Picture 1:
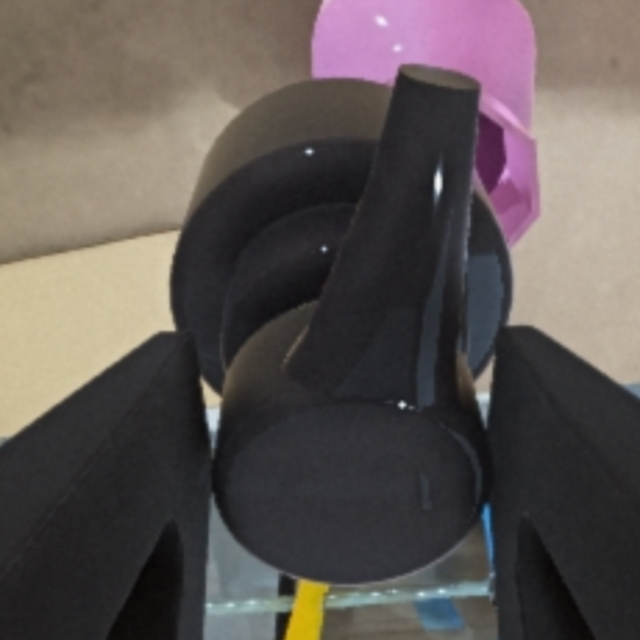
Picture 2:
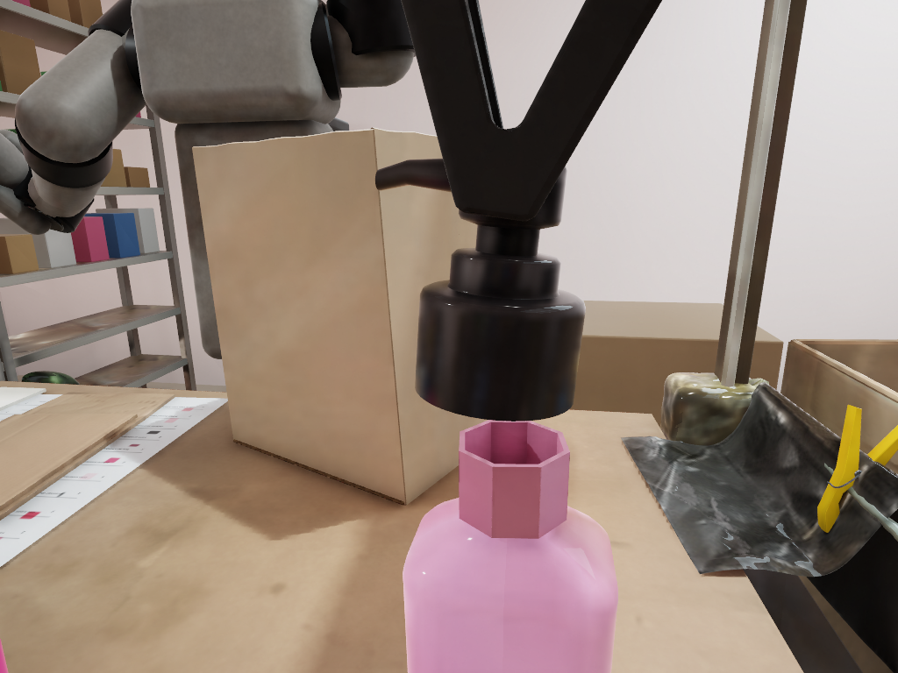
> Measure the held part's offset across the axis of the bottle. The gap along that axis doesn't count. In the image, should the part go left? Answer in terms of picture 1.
No

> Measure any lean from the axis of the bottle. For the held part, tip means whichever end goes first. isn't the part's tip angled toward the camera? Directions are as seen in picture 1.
yes

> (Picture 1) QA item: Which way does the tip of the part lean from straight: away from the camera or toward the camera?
The tip leans 4.5° toward the camera.

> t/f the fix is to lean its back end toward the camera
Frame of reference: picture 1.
true

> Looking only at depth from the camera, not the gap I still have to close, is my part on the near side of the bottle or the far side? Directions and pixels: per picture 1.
It's on the near side.
